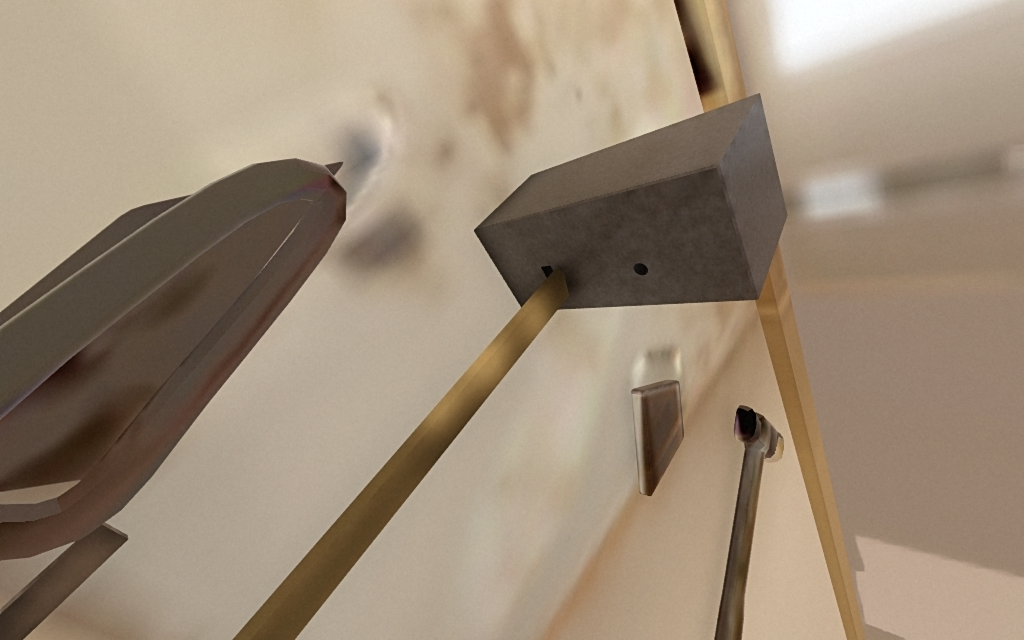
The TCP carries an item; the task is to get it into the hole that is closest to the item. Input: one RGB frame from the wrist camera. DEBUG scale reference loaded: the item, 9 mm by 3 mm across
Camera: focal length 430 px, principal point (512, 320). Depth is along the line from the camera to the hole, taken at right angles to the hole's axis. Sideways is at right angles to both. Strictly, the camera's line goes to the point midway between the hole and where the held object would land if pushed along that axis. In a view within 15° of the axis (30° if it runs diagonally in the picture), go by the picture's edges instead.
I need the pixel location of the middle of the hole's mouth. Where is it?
(552, 279)
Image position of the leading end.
(561, 282)
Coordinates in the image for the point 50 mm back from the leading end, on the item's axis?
(454, 411)
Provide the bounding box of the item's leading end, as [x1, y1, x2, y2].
[554, 269, 569, 295]
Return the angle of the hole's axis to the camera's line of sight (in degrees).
50°
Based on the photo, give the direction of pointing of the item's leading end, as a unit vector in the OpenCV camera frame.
[0.56, -0.64, 0.53]
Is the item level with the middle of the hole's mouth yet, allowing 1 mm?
Yes
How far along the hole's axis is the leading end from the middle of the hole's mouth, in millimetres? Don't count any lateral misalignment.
0.4 mm
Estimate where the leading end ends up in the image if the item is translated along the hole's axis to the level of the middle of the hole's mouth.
(562, 281)
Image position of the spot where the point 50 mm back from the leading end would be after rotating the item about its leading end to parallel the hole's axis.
(461, 415)
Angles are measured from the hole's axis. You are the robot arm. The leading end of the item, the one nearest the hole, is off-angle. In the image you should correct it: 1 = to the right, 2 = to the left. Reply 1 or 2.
2
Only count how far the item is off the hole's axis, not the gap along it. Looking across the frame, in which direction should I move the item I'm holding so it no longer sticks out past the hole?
To the left.
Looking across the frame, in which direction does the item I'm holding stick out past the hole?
To the right.
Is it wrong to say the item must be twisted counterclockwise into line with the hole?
No
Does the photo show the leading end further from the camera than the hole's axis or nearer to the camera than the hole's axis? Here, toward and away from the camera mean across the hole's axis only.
Nearer
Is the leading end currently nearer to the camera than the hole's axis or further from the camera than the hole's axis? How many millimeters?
Nearer, 1.8 mm
